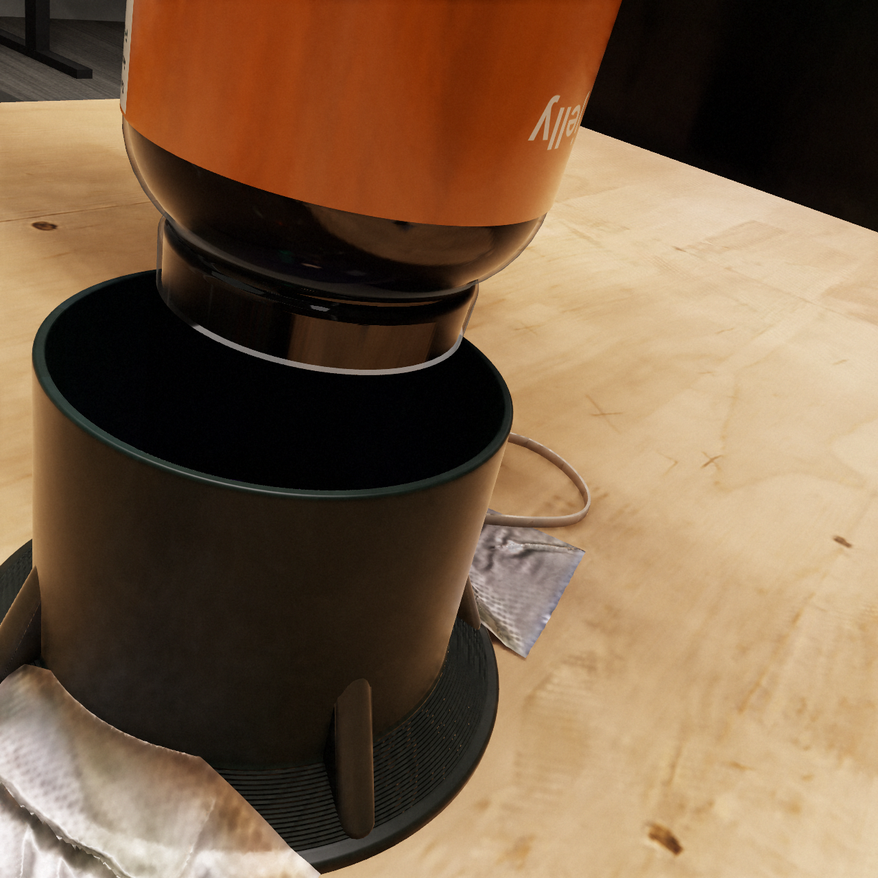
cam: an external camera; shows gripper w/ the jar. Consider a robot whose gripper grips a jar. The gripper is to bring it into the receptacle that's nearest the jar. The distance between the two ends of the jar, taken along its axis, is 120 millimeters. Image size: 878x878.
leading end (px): [315, 299]
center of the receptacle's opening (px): [287, 358]
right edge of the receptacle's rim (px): [503, 394]
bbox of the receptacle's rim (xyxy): [46, 268, 503, 488]
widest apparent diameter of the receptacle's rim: 461 px
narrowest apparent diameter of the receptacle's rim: 211 px
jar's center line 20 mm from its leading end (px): [334, 193]
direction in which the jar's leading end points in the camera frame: [-0.23, 0.84, 0.50]
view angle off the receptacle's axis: 63°
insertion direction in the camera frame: [-0.21, 0.84, 0.50]
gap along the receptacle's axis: 4.7 mm
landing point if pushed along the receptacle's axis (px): [311, 322]
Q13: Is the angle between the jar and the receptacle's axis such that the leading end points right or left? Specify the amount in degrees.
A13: 1° left
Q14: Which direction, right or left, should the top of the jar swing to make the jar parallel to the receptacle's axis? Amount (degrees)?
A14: 1° left
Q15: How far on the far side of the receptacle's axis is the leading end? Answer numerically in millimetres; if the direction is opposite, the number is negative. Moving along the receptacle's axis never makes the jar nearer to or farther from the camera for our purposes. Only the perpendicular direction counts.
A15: 16.4
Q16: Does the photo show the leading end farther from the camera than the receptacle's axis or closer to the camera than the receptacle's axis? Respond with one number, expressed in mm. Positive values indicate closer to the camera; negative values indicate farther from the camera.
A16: -16.4
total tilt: 1°
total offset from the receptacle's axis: 16.7 mm
